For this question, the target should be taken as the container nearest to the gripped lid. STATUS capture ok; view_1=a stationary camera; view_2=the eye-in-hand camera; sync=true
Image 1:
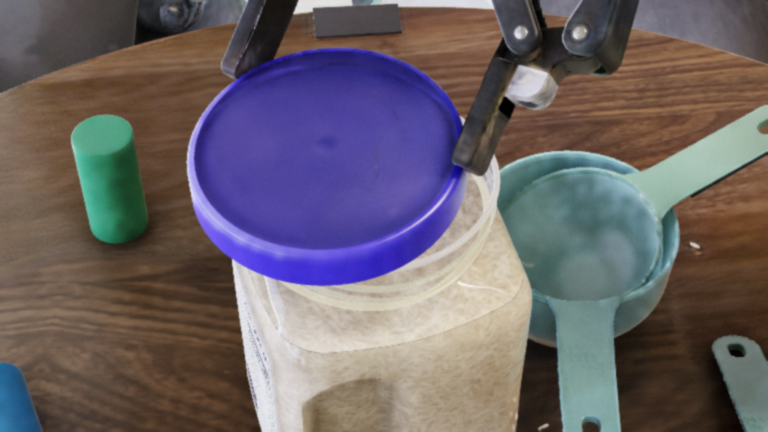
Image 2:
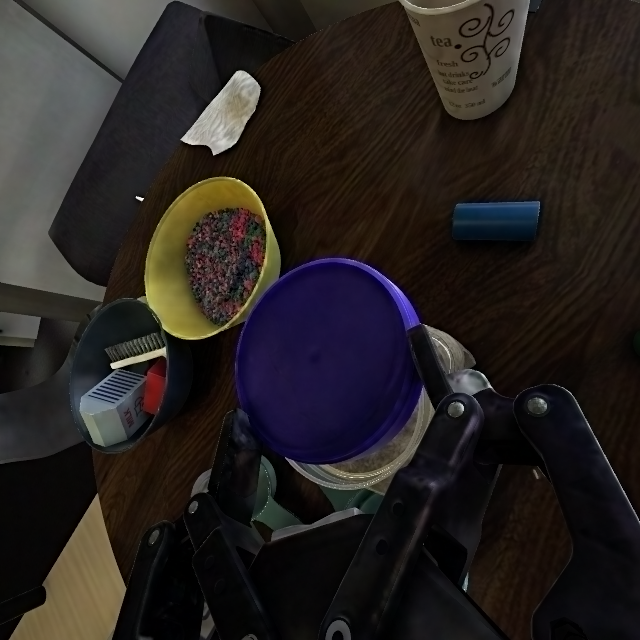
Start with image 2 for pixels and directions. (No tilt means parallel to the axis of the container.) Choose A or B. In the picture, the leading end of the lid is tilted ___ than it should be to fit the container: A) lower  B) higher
A
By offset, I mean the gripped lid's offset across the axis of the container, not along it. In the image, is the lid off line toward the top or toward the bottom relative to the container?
Toward the top
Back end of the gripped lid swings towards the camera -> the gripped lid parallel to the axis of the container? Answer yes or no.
Yes
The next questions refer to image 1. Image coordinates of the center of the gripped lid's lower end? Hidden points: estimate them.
(329, 174)
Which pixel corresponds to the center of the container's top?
(374, 175)
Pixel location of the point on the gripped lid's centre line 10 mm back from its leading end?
(326, 155)
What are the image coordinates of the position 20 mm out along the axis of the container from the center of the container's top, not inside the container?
(374, 133)
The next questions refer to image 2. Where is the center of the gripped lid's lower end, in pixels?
(329, 358)
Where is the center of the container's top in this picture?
(335, 396)
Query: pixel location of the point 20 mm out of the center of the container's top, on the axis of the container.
(316, 397)
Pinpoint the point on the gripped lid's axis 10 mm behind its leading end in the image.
(319, 355)
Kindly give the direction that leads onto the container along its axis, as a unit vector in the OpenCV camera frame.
[0.46, 0.15, 0.88]
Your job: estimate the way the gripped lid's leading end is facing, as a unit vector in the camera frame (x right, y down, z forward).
[0.49, 0.24, 0.84]
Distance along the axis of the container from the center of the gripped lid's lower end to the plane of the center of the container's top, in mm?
10 mm
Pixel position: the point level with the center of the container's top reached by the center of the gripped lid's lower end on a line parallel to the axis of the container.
(337, 359)
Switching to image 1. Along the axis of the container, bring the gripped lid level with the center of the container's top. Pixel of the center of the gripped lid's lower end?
(330, 194)
